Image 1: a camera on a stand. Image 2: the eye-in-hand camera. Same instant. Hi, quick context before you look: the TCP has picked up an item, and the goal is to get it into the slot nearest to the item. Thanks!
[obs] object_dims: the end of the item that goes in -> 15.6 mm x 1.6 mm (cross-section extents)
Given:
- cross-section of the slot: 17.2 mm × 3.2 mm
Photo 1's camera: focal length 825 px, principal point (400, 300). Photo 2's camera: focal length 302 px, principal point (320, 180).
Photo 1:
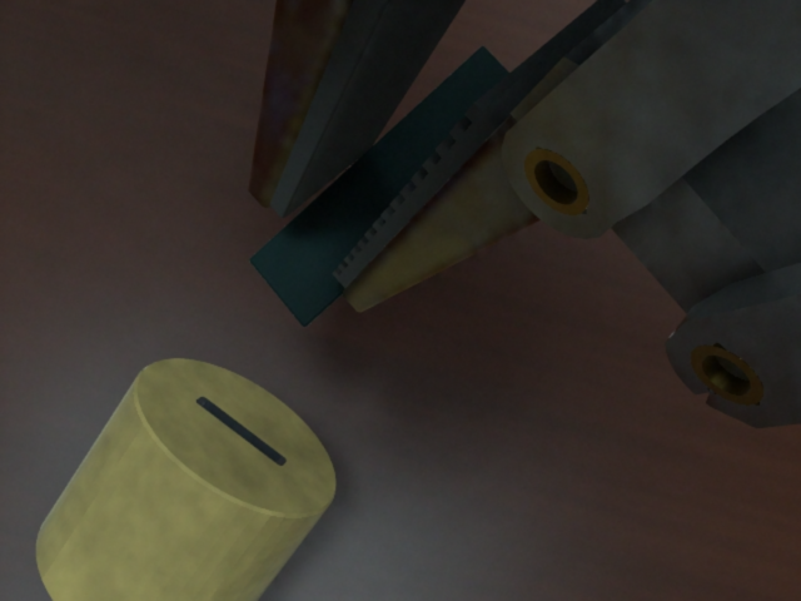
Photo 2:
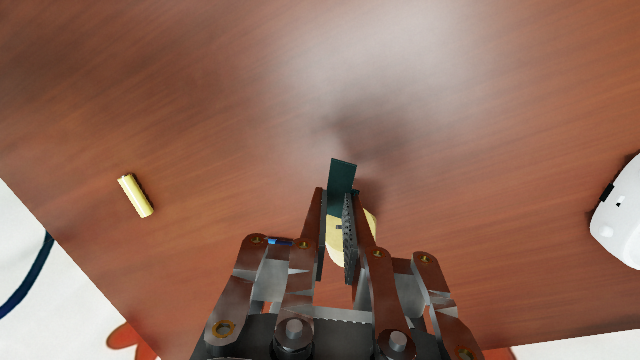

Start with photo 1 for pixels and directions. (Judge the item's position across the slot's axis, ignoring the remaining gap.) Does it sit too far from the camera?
No.
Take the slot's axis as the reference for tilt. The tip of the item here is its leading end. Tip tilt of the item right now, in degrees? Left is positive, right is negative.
+13°
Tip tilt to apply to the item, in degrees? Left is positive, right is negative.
-13°
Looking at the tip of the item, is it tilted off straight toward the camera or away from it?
Toward
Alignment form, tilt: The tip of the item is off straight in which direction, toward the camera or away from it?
The tip is off straight by 8° toward the camera.
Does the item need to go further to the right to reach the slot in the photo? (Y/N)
Y
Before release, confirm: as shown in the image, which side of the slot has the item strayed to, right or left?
Left
